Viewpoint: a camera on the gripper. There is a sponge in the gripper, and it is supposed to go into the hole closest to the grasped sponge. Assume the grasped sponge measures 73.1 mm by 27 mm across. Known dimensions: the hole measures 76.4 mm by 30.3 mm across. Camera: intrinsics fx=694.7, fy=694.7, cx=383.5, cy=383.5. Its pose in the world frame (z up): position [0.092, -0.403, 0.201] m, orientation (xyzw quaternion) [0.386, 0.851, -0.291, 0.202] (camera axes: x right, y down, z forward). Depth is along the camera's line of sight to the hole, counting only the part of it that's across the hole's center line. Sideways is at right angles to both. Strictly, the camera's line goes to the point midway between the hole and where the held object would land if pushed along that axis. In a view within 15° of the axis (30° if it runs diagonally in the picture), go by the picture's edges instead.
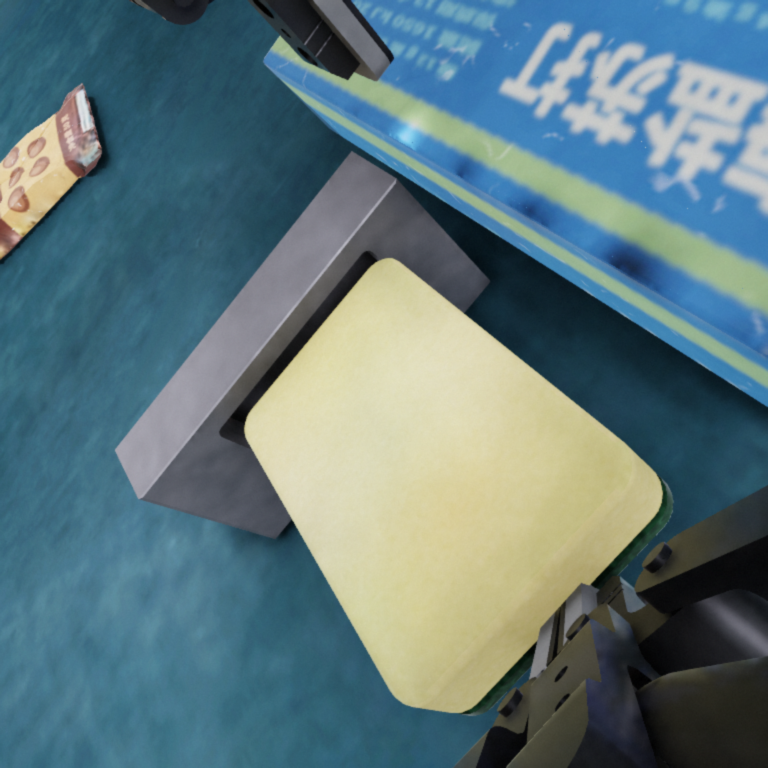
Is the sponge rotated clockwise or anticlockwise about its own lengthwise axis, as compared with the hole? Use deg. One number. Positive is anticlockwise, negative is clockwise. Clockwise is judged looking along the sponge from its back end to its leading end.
+0.4

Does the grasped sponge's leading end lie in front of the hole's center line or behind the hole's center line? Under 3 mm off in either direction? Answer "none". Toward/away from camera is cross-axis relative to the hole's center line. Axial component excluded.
none

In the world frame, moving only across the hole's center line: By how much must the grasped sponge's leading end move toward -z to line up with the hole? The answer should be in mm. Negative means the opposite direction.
-0.6

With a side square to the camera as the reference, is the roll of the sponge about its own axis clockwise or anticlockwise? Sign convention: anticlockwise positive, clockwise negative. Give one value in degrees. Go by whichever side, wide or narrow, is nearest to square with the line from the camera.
+12.2

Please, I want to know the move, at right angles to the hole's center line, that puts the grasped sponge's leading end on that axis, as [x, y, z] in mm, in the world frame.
[4.6, 0.0, 0.6]

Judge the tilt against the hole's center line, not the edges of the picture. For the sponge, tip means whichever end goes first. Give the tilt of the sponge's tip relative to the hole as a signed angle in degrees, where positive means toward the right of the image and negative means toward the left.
+2.5°

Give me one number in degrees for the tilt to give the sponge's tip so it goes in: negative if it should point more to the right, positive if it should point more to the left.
+2.5°

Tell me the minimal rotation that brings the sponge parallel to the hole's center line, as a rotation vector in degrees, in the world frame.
[-5, 0, 1]

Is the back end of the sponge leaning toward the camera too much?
Yes

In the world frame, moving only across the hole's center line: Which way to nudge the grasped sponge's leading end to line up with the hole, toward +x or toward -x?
+x

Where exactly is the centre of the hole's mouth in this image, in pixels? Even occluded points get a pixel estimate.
[320, 361]

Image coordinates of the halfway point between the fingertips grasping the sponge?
[601, 640]

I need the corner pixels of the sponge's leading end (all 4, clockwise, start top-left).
[375, 256], [424, 298], [299, 445], [242, 416]

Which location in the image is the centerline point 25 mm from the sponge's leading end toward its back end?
[369, 396]

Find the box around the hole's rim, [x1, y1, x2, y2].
[215, 247, 417, 461]

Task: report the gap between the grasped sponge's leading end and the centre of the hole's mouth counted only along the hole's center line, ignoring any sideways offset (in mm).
3.6 mm

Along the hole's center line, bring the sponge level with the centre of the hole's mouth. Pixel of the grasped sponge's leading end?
[329, 350]

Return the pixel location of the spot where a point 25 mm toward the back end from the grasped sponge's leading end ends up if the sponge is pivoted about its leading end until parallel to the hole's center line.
[375, 398]
